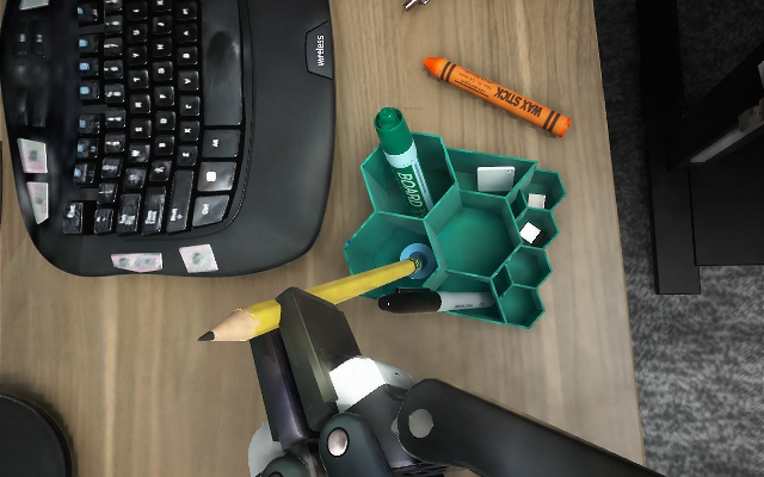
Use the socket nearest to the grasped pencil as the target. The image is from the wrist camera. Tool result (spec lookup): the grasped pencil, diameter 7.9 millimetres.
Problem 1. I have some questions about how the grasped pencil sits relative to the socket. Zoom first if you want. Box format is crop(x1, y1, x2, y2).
crop(360, 220, 480, 340)
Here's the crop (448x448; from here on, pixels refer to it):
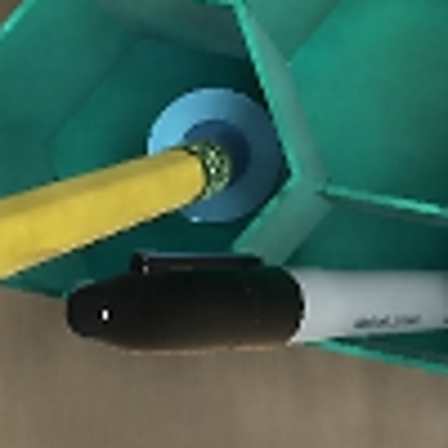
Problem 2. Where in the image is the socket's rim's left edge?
[177, 155]
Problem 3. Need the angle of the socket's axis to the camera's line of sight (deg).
8.0 degrees
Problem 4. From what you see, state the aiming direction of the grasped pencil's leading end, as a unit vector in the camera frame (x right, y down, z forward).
[0.30, -0.04, 0.95]
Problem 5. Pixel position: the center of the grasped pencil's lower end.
[205, 167]
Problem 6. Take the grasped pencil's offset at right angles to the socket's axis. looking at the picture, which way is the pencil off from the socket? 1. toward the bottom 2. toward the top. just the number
1
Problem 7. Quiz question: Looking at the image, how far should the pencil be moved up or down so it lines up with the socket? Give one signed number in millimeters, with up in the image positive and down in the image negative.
+8.1 mm
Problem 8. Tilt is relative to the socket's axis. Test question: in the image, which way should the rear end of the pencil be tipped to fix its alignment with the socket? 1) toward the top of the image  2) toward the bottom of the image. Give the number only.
1
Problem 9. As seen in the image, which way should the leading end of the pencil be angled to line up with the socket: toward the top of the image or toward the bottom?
bottom
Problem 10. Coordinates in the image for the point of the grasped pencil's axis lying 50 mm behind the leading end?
[96, 204]
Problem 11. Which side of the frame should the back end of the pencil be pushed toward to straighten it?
Right
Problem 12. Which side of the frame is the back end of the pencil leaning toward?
Left
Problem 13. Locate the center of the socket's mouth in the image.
[214, 154]
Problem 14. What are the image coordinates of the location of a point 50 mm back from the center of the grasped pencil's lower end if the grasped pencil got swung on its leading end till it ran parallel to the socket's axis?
[148, 139]
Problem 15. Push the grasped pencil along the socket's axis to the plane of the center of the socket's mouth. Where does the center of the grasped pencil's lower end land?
[269, 199]
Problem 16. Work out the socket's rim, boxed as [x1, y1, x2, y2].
[178, 119, 250, 190]
